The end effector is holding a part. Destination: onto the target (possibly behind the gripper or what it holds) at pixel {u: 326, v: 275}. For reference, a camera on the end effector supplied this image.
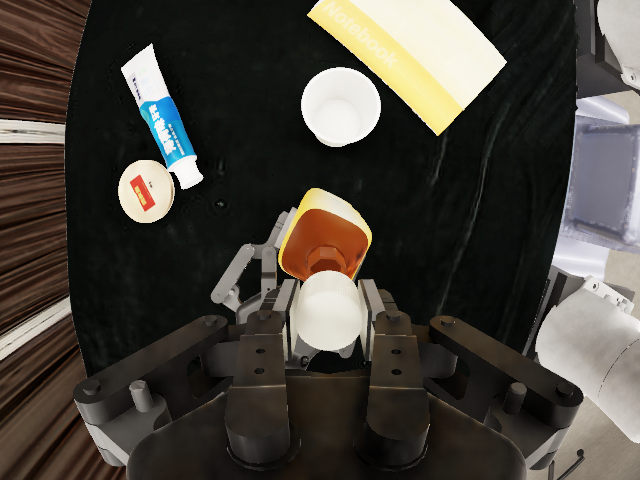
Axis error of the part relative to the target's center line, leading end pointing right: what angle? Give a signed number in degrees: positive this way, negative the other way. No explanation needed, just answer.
1

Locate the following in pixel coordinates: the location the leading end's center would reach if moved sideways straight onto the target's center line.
(327, 292)

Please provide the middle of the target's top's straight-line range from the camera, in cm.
18.5 cm

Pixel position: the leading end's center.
(328, 298)

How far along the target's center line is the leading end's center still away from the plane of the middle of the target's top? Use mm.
25.3 mm

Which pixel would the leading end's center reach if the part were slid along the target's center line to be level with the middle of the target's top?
(327, 280)

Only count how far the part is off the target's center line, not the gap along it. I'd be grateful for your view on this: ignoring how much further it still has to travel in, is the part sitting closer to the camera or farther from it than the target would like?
farther

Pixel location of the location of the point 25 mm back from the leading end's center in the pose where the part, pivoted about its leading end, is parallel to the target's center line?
(330, 321)

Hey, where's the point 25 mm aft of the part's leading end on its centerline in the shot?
(329, 322)
